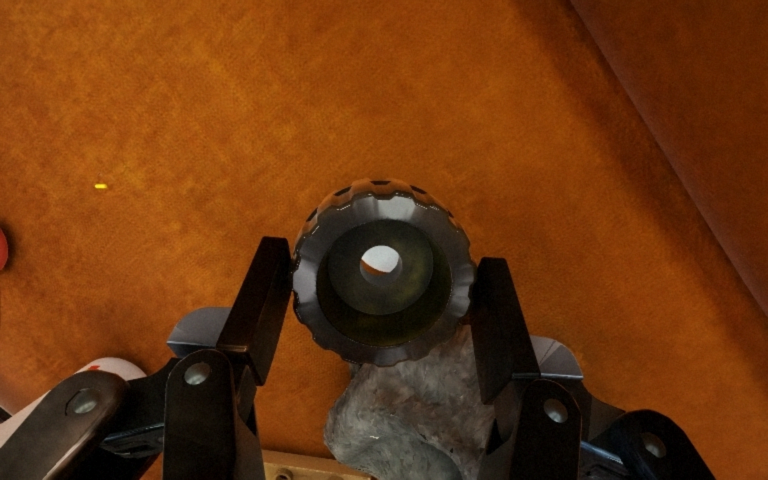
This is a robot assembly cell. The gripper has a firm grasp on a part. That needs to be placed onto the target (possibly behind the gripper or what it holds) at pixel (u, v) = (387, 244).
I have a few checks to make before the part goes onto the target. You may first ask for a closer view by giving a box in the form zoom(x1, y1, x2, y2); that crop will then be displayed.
zoom(280, 120, 500, 340)
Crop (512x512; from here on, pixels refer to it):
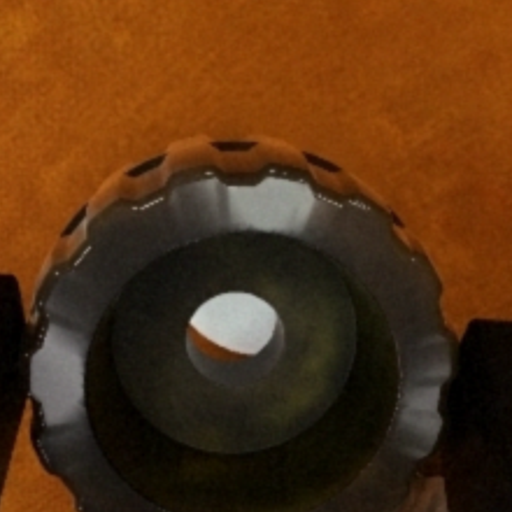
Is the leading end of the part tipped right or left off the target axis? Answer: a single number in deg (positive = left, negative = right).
9
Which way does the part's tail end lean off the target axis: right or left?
right
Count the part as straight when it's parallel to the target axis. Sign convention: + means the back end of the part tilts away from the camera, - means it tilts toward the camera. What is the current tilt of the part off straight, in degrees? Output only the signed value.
-7
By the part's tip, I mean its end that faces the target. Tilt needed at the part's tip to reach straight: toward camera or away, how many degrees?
Toward, 7°
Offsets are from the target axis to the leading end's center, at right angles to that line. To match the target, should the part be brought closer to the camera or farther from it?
Closer
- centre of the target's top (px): [250, 290]
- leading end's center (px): [230, 316]
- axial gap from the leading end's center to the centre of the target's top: 7.9 mm
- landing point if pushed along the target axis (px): [236, 301]
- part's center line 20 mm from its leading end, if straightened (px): [213, 365]
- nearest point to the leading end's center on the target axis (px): [246, 305]
